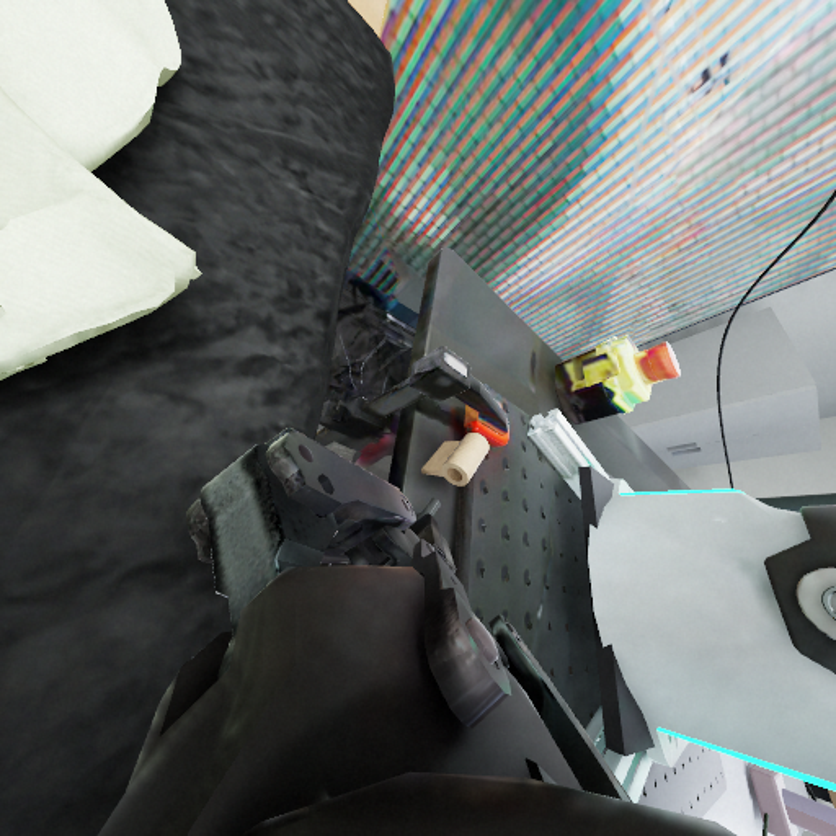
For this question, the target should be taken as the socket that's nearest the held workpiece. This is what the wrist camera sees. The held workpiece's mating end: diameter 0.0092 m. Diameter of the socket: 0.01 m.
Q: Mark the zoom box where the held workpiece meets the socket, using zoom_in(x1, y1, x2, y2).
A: zoom_in(360, 430, 530, 600)
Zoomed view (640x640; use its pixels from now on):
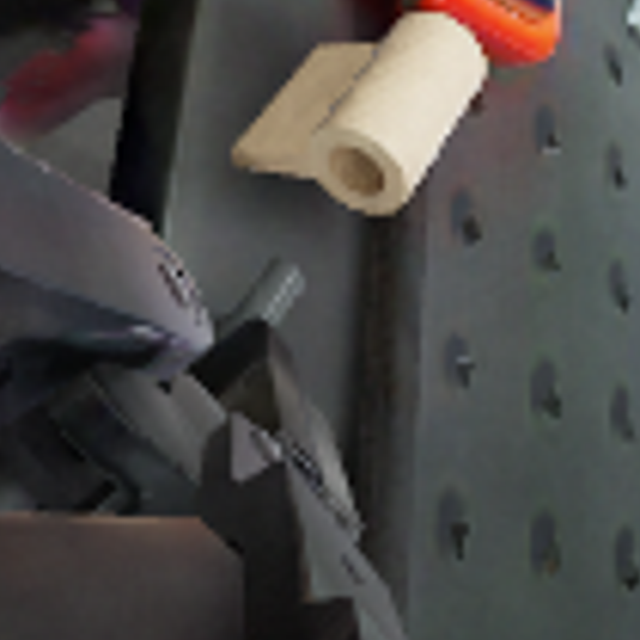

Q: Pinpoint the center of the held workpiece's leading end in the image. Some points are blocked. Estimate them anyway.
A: (288, 270)

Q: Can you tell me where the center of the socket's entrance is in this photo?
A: (356, 170)

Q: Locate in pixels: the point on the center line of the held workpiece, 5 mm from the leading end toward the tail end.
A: (268, 298)

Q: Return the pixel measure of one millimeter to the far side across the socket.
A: 4.0

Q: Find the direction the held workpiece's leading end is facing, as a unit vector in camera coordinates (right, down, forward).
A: [0.60, -0.66, 0.45]

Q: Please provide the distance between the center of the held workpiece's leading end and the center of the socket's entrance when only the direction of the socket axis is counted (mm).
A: 22.1

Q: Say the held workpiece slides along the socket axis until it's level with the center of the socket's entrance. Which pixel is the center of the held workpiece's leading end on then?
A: (356, 172)

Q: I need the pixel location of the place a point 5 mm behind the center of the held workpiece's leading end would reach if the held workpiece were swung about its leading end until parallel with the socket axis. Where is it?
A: (271, 295)
